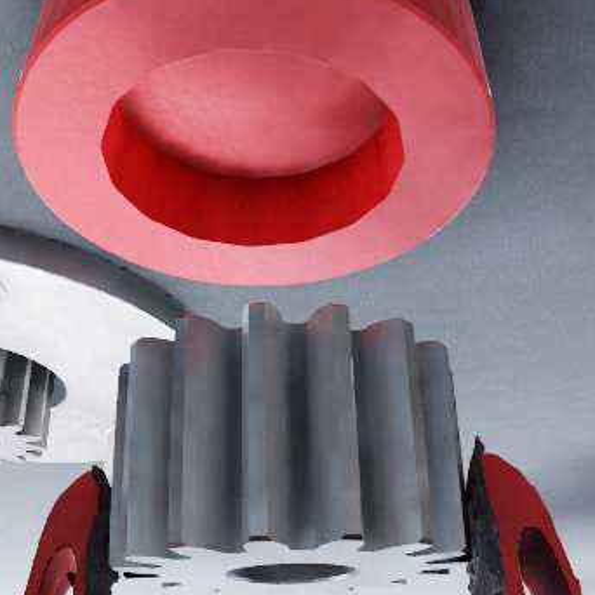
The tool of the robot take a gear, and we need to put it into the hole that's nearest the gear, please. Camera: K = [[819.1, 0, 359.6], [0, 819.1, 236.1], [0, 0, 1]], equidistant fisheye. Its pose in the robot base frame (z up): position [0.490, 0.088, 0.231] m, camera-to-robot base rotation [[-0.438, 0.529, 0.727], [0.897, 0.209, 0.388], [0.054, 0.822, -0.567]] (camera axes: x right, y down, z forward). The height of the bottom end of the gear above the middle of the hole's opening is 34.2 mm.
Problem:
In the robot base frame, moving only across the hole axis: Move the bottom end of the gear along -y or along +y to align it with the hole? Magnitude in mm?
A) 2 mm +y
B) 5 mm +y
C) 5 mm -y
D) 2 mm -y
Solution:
C
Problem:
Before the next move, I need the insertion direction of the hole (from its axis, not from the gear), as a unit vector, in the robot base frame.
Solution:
[0.00, 0.00, -1.00]
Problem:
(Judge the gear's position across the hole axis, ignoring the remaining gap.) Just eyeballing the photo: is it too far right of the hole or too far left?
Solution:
It's too far right.
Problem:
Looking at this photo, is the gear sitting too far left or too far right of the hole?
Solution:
It's sitting too far right.
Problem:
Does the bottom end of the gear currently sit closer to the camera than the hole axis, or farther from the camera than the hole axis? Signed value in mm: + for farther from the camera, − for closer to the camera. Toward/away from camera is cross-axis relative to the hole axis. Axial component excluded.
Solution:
2
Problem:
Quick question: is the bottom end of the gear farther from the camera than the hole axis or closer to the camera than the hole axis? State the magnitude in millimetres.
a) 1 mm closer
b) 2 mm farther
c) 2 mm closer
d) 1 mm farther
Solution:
b
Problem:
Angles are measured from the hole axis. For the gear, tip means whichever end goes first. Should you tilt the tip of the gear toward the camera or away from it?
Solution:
away
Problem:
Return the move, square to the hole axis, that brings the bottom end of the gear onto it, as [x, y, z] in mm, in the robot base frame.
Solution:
[-0.1, -5.3, 0.0]
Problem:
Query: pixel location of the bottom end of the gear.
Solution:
(286, 377)
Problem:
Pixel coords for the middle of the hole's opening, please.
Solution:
(252, 161)
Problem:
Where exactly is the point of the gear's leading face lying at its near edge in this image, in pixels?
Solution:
(290, 299)
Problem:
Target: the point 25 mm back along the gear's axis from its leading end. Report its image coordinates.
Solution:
(291, 571)
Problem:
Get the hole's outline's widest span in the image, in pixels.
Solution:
304 px
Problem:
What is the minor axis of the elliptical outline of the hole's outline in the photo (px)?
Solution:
196 px
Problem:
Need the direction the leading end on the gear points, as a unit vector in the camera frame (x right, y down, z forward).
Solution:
[-0.06, -0.84, 0.53]
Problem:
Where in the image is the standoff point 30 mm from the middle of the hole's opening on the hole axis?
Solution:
(247, 341)
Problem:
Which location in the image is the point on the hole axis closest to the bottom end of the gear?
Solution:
(247, 371)
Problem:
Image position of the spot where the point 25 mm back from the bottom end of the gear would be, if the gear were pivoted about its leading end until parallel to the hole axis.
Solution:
(289, 569)
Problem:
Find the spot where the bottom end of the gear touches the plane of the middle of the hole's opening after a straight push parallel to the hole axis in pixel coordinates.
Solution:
(285, 169)
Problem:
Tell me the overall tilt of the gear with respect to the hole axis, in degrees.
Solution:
2°
